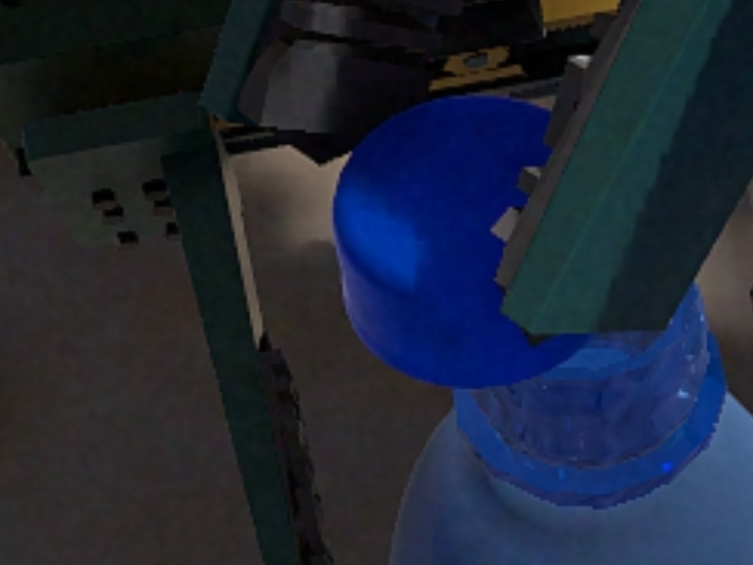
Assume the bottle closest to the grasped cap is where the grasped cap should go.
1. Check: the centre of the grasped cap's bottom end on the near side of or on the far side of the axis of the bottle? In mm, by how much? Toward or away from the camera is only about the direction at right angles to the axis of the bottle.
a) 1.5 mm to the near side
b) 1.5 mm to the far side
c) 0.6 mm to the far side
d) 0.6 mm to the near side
b
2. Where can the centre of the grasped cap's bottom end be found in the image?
(480, 279)
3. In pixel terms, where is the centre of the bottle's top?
(581, 291)
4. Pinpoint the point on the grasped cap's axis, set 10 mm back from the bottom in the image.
(472, 214)
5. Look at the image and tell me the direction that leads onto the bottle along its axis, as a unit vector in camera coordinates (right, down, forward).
[0.06, 0.53, 0.85]
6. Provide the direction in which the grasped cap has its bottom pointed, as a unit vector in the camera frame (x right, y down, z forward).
[0.06, 0.53, 0.84]
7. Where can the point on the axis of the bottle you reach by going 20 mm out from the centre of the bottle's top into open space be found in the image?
(573, 157)
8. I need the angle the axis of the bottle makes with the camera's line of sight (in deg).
40°
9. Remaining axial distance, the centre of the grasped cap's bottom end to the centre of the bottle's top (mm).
1.9 mm
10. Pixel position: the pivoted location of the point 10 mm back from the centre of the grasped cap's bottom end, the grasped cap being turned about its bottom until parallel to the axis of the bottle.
(471, 214)
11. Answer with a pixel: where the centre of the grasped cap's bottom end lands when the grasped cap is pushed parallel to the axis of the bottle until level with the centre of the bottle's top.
(482, 290)
